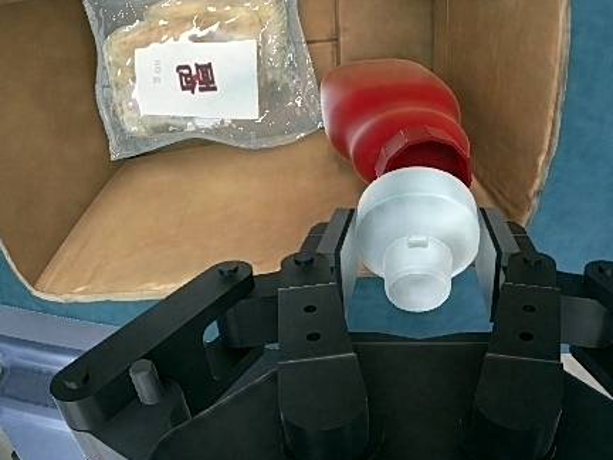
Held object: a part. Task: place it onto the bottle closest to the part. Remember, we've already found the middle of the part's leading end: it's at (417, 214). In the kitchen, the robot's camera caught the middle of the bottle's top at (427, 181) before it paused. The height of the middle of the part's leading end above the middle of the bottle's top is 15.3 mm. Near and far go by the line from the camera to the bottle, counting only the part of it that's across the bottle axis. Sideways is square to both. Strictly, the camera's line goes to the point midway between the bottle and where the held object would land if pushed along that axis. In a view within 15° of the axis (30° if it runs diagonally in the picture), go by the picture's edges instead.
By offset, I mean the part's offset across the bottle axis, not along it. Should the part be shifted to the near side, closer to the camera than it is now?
Yes
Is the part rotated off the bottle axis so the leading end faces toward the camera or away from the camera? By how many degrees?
Toward, 5 deg
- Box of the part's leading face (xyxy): [357, 165, 476, 256]
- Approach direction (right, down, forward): [-0.16, -0.47, 0.87]
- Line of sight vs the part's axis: 41 deg
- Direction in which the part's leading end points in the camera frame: [0.04, -0.63, 0.78]
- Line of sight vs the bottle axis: 29 deg
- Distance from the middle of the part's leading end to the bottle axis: 9 mm
